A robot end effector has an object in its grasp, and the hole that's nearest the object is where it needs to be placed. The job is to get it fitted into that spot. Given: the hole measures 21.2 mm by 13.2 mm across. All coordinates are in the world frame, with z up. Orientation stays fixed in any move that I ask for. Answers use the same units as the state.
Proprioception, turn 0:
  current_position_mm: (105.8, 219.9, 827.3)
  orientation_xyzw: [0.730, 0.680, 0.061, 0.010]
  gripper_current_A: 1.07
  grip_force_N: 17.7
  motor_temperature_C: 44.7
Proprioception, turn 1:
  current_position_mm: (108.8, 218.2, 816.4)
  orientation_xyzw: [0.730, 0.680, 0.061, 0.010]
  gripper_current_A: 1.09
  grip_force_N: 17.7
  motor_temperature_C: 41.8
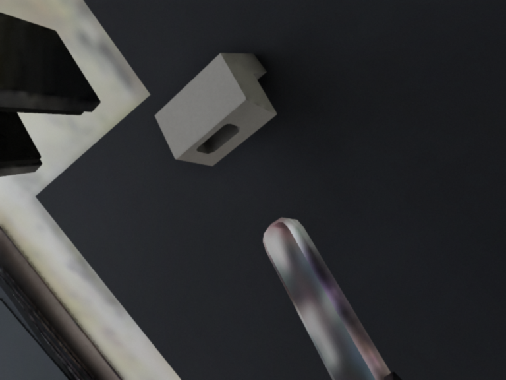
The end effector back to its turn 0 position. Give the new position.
(105.8, 219.9, 827.3)

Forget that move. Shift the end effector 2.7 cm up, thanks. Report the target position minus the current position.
(0.0, 0.0, 27.0)
